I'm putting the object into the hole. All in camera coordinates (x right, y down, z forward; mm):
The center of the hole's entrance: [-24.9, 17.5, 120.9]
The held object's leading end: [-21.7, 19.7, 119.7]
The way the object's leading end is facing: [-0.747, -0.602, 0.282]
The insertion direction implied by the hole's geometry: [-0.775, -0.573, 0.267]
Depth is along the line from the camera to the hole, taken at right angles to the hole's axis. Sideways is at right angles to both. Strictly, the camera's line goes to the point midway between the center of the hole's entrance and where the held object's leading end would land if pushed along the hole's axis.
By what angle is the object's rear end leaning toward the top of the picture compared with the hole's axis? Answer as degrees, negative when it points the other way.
-2
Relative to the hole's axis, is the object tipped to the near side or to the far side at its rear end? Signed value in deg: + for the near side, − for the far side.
0
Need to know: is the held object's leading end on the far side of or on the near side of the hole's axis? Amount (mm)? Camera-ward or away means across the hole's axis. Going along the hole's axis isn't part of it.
0 mm
